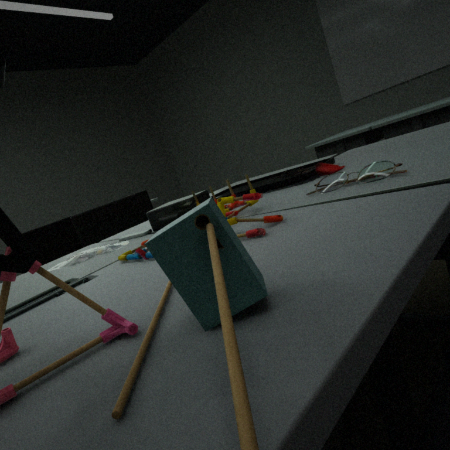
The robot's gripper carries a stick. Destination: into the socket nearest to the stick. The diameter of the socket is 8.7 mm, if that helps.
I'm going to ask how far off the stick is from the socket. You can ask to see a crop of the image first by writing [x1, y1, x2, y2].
[160, 180, 260, 280]
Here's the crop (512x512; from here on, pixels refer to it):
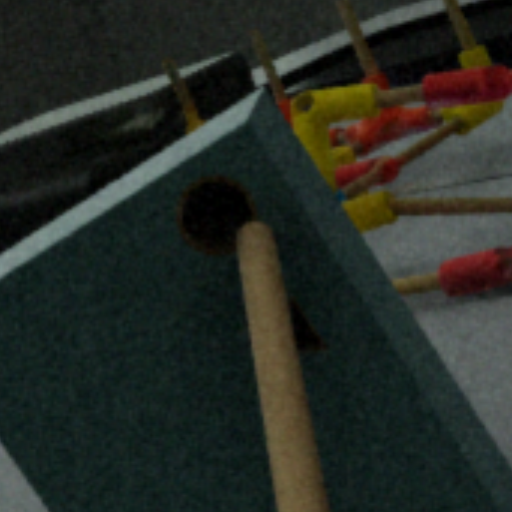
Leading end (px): (254, 237)
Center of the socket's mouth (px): (216, 215)
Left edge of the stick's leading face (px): (235, 238)
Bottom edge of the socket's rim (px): (216, 250)
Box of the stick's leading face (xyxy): [235, 220, 274, 255]
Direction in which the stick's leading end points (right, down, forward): [-0.12, -0.42, 0.90]
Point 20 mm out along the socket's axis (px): (201, 247)
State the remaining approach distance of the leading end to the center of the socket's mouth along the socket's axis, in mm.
Can't tell exactly from nearly end-on: roughly 0 to 20 mm. A look from the side would settle it.
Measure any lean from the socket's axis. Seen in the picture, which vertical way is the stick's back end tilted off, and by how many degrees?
Down, 14°
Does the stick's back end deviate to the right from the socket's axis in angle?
Yes
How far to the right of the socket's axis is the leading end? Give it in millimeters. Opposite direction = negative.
4.7
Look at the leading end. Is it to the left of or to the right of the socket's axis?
Right
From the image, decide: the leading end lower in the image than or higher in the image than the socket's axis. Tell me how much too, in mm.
Lower, 2.6 mm
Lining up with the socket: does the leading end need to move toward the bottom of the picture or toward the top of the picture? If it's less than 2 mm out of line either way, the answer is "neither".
Up
